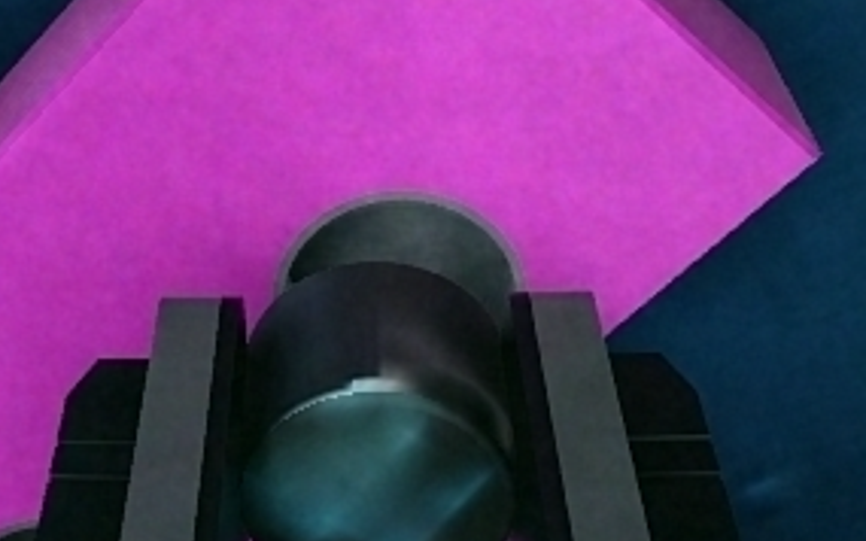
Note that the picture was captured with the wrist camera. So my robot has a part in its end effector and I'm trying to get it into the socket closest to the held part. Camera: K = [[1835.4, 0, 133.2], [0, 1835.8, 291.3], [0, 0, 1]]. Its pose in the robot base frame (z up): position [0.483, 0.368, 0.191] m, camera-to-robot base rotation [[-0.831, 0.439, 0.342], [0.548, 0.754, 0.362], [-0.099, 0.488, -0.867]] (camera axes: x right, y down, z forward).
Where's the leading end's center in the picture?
(373, 369)
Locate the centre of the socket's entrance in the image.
(398, 304)
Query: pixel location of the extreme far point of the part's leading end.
(378, 470)
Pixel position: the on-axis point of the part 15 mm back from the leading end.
(377, 479)
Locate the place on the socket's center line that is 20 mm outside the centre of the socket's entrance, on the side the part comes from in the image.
(404, 413)
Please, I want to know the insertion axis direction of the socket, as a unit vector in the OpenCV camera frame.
[0.10, -0.49, 0.87]
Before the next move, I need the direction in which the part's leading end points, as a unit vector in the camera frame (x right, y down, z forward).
[0.09, -0.55, 0.83]
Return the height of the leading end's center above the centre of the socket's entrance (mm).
24 mm
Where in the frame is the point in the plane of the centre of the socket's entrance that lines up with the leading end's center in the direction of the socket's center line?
(370, 240)
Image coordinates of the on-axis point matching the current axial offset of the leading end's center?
(405, 438)
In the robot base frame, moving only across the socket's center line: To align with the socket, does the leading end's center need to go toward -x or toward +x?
+x
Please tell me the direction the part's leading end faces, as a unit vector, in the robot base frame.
[-0.04, -0.07, -1.00]
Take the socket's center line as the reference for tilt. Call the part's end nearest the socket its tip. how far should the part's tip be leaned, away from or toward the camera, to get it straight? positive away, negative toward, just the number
+4°
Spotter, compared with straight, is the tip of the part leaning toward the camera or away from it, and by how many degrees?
Toward the camera, 4°
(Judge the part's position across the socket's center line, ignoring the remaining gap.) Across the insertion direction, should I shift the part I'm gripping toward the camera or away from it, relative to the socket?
I should shift it away from the camera.
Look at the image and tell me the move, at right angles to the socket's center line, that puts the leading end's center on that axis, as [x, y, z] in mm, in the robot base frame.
[1.1, 7.6, 0.0]
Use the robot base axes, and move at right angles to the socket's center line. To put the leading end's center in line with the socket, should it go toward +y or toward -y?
+y
